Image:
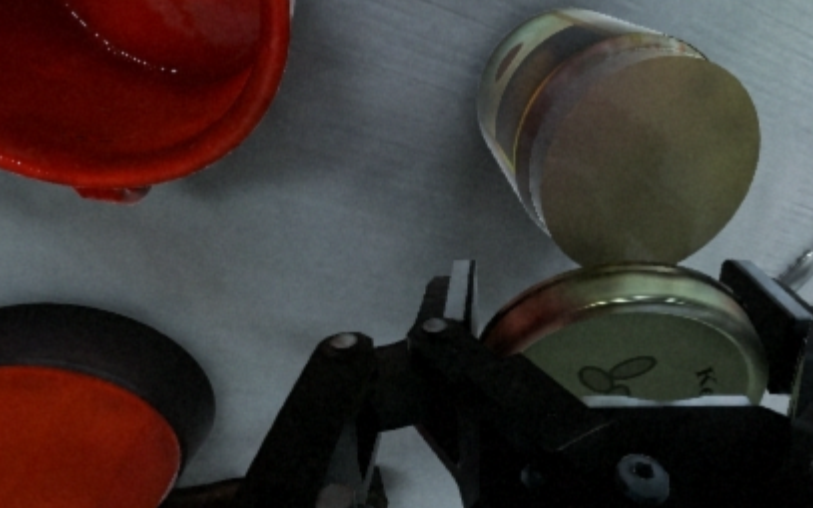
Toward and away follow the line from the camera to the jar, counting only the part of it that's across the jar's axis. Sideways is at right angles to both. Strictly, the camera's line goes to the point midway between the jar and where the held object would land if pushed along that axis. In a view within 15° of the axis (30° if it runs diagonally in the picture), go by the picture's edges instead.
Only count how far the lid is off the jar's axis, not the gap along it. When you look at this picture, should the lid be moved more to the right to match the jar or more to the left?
right

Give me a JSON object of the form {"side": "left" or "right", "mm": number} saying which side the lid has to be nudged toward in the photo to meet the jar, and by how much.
{"side": "right", "mm": 41}

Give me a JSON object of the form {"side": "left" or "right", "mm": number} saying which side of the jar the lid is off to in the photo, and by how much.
{"side": "left", "mm": 41}

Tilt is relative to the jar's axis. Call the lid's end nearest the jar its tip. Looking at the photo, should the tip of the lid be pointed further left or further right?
It should be pointed further left.

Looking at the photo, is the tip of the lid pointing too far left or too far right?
It's pointing too far right.

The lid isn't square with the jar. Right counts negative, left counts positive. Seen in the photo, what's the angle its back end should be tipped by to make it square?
-13.6°

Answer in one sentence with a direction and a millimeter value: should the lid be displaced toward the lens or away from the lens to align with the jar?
It should be displaced 19 mm toward the lens.
